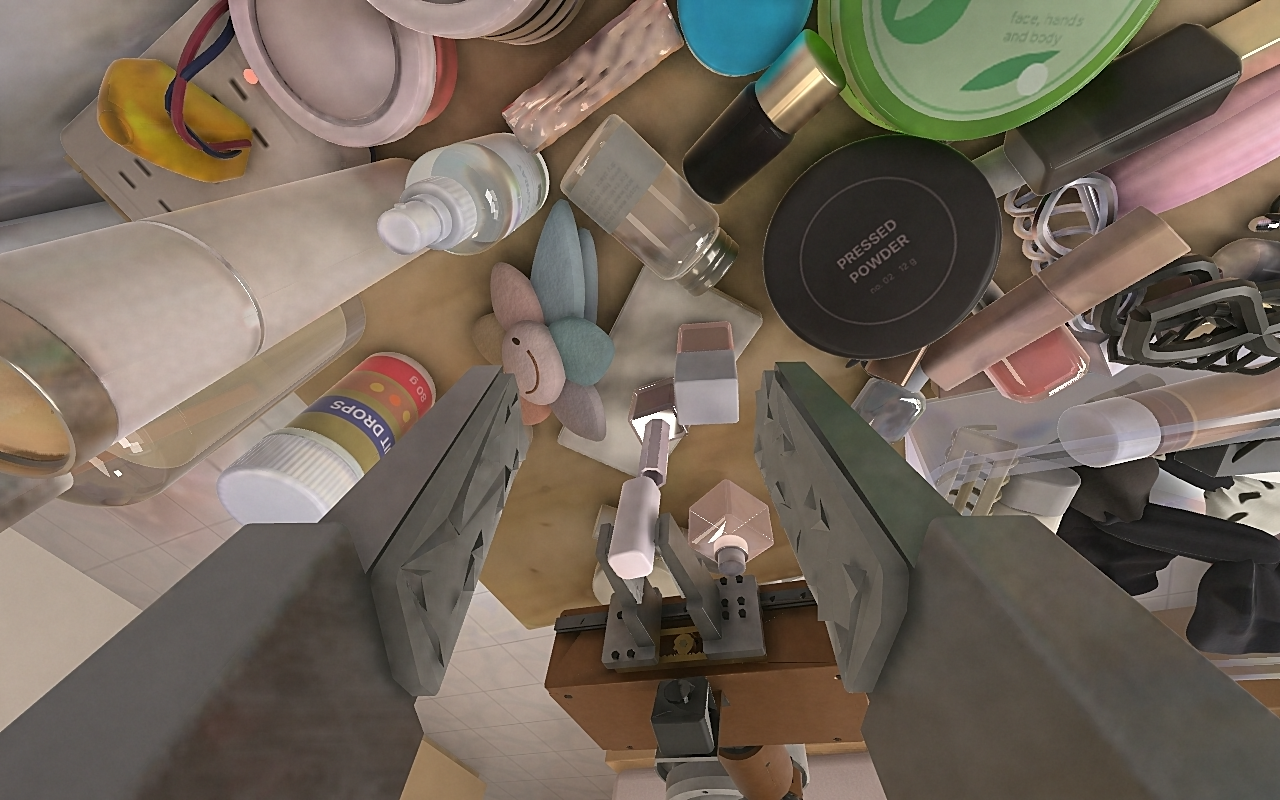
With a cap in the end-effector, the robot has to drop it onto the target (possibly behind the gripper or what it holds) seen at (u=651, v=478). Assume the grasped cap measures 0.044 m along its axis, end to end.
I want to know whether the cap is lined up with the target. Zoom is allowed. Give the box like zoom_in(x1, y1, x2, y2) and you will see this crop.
zoom_in(570, 440, 730, 600)
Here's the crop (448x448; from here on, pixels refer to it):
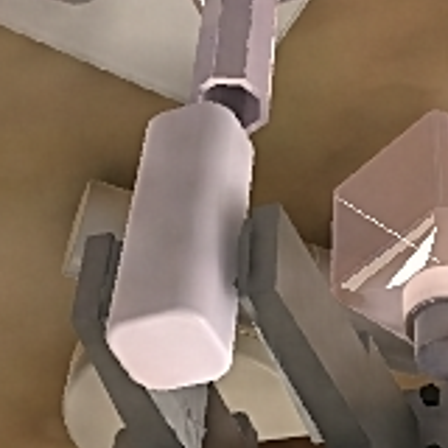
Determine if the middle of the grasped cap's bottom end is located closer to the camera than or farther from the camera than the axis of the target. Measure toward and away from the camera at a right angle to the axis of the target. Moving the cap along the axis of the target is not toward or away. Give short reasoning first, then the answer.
Leading end at (200, 140), target at (229, 107)
Gap along the axis ≈ 5.2 mm
Pushed straight on, it lands at (203, 118)
Its miss has a component of 14.5 px farther from the camera
Scale that way ≈ 4.3 px/mm
Offset = 14.5 / 4.3 = 3.4 mm
Final answer: farther
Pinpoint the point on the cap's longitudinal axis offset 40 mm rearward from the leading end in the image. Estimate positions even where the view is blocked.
(170, 333)
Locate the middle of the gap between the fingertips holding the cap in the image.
(178, 265)
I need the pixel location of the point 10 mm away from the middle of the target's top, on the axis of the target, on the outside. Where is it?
(223, 149)
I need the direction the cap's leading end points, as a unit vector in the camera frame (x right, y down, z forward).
[0.11, -0.54, 0.84]
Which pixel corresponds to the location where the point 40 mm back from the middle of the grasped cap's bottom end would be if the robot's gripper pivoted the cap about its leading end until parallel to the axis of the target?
(172, 335)
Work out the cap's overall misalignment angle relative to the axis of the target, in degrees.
1°
